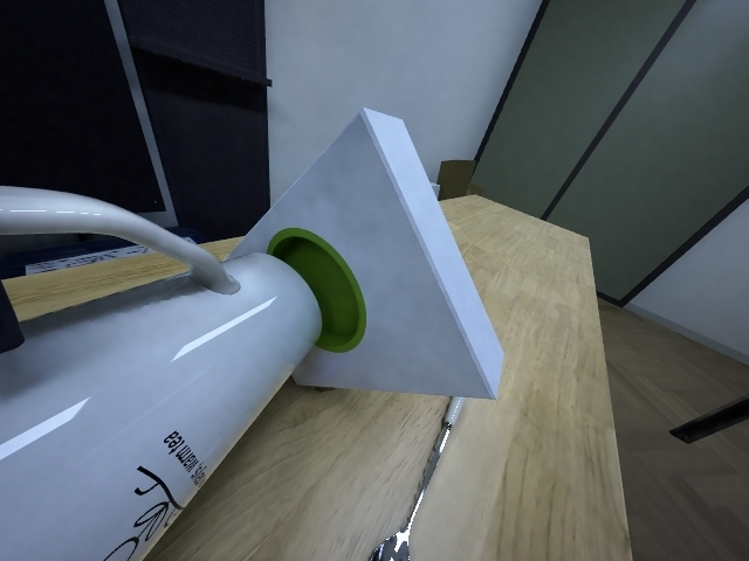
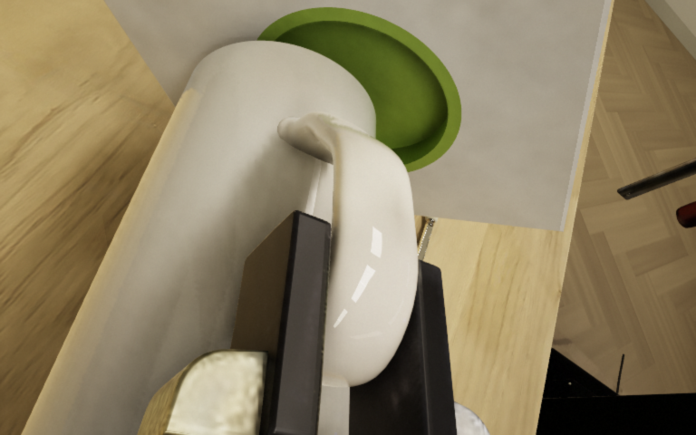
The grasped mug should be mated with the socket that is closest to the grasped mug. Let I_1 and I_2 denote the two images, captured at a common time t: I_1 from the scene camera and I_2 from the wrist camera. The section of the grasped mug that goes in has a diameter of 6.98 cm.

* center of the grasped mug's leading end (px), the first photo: (277,303)
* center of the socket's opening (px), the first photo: (310,295)
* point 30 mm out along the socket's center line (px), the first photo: (264,322)
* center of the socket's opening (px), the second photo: (351,105)
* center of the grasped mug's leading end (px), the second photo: (284,110)
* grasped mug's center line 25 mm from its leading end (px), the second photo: (271,166)
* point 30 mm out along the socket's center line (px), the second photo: (326,167)
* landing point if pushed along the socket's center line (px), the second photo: (292,95)
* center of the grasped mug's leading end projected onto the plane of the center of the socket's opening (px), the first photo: (288,297)
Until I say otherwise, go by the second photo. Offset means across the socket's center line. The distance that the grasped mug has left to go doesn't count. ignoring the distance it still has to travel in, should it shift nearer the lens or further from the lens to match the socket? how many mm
nearer the lens, 9.2 mm
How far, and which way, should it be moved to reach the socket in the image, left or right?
21.6 mm right
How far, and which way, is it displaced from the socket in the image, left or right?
21.6 mm left
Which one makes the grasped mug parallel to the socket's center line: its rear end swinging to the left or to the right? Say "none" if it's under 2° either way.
left
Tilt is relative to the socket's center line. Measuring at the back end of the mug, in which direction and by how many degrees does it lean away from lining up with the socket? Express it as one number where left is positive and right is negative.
-10°
